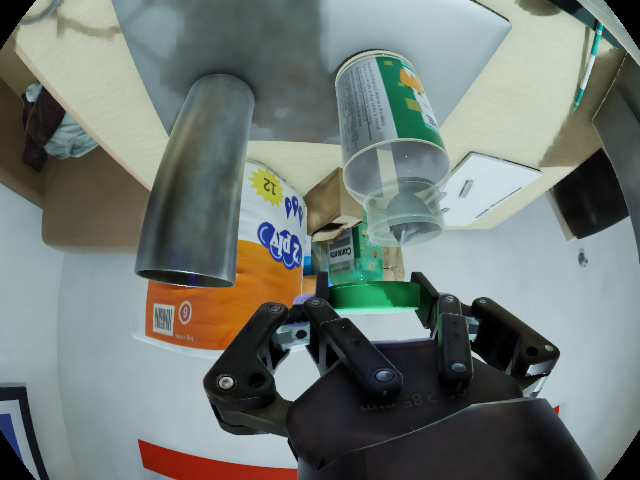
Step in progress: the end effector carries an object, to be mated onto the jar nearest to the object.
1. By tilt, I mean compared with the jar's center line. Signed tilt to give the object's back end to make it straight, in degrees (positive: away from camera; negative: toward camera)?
+2°
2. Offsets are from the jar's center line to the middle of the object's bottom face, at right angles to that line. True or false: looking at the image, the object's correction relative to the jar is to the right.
True
